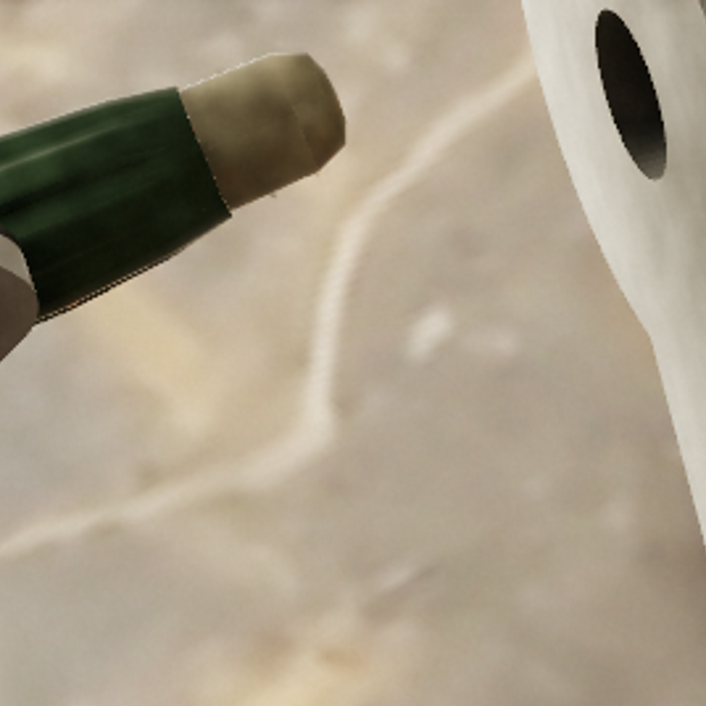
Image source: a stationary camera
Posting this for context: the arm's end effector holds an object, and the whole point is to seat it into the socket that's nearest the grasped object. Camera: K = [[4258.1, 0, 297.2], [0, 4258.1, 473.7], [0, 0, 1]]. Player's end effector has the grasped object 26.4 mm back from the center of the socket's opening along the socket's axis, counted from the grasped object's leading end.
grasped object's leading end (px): x=337, y=94
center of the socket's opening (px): x=630, y=95
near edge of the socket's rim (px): x=655, y=88
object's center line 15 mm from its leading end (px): x=177, y=162
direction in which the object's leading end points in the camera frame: [0.92, -0.39, -0.03]
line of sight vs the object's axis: 89.5°
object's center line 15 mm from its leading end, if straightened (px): x=174, y=145
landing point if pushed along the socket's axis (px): x=619, y=5
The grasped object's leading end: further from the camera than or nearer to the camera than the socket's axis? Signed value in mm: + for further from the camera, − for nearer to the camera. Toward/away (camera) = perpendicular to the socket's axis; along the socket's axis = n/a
-4.8
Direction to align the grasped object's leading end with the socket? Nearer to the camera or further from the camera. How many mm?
4.8 mm further
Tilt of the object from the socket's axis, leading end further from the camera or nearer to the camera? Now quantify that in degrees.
11.9° nearer
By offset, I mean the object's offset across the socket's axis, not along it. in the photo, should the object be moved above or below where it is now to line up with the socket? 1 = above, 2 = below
2
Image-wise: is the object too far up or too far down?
Too far up
